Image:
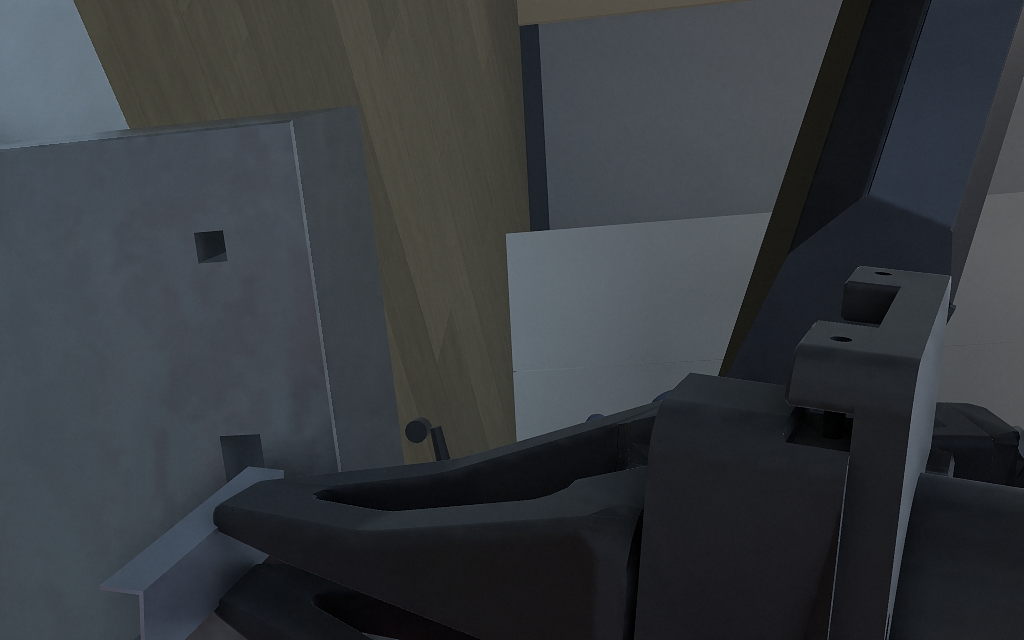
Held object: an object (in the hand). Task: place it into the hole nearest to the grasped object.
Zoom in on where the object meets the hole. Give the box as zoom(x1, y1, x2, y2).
zoom(110, 360, 390, 640)
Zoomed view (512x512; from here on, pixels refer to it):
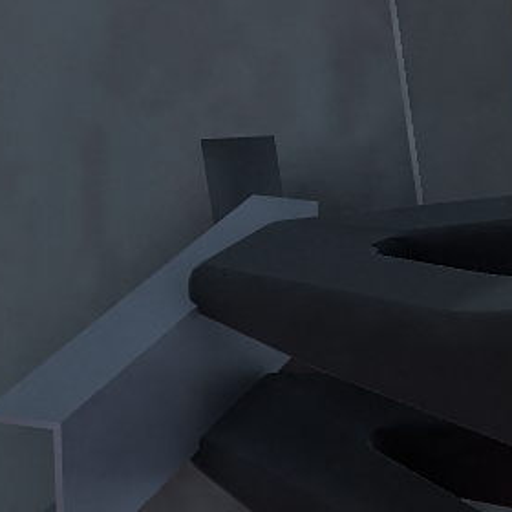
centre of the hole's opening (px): [247, 207]
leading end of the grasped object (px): [285, 262]
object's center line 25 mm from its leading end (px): [172, 364]
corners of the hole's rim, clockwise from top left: [200, 139], [274, 135], [295, 274], [222, 277]
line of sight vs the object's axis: 30.1°
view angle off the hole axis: 28.9°
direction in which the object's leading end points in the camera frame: [0.21, -0.22, 0.95]
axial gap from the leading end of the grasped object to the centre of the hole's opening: 4.3 mm
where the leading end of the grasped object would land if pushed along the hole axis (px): [301, 247]

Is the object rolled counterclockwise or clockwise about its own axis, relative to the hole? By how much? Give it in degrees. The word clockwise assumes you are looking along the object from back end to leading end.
clockwise, 8.2°

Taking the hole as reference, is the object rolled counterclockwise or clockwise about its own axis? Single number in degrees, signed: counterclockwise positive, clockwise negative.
-8.2

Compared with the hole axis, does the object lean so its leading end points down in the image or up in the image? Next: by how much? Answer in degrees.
0.0°

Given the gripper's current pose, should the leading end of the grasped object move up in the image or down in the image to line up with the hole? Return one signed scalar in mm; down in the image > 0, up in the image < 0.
-3.7

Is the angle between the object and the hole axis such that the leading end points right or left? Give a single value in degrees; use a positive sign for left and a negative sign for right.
-1.3
